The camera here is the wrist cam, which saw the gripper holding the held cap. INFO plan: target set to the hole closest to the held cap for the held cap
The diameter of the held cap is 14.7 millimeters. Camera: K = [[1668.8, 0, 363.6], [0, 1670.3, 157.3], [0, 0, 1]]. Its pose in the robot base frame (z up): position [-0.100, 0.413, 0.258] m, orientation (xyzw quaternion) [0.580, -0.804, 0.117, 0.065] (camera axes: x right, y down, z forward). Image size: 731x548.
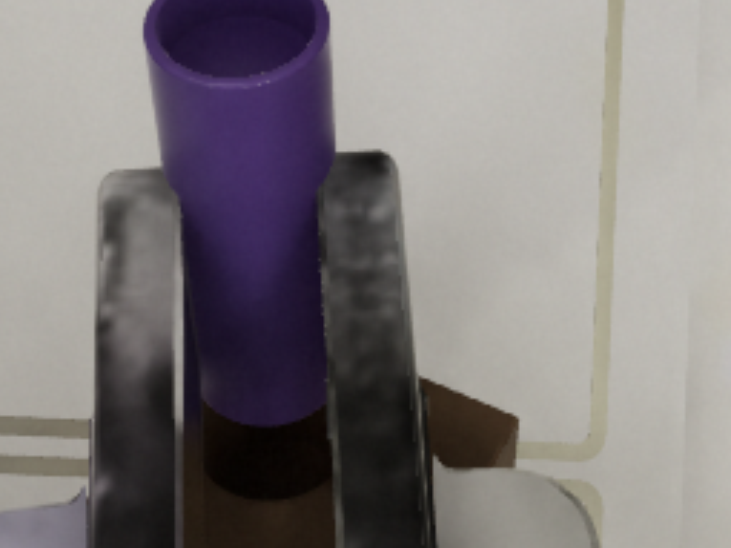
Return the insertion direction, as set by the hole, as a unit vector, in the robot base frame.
[-0.63, 0.00, -0.78]
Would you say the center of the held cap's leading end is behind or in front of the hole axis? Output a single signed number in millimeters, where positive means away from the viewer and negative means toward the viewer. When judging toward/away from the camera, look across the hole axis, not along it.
0.6
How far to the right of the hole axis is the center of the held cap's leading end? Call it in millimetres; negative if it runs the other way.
0.3
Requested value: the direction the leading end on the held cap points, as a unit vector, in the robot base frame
[-0.63, 0.00, -0.78]
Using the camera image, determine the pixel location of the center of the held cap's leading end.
[268, 363]
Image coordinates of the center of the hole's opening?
[272, 431]
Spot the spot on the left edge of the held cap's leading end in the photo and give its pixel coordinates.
[191, 371]
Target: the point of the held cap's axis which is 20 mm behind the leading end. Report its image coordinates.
[255, 226]
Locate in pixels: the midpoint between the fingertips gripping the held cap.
[251, 223]
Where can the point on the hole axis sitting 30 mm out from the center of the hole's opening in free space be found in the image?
[253, 236]
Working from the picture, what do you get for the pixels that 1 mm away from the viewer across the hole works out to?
8.4
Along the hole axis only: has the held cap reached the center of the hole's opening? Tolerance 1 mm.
No
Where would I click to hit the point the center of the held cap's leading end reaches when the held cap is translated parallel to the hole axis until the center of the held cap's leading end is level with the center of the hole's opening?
[274, 426]
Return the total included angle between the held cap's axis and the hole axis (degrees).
0°
